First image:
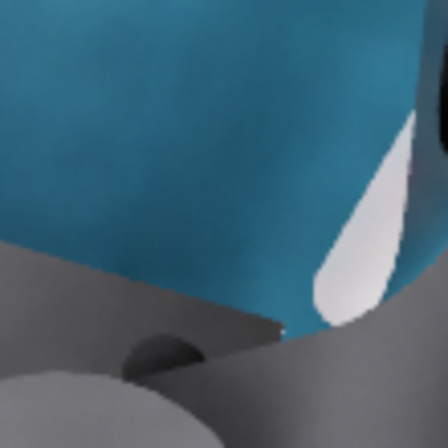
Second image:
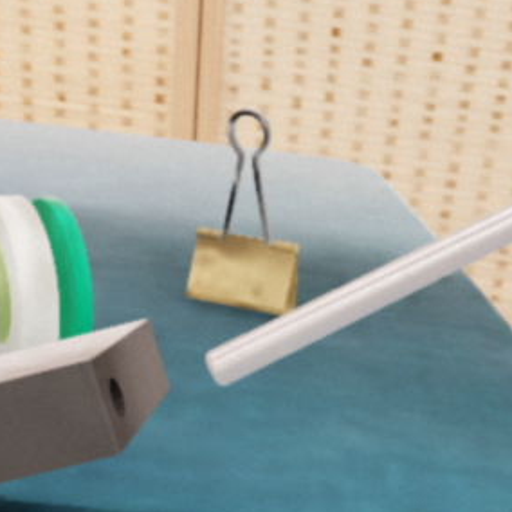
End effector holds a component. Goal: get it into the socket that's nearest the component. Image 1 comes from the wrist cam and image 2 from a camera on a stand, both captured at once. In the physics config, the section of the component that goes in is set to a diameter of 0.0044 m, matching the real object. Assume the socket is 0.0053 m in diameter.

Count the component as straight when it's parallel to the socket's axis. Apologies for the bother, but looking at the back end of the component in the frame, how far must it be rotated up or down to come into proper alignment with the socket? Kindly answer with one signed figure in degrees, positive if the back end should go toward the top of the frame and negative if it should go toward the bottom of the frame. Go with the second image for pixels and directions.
-12°

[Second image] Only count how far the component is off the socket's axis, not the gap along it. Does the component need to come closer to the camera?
No.
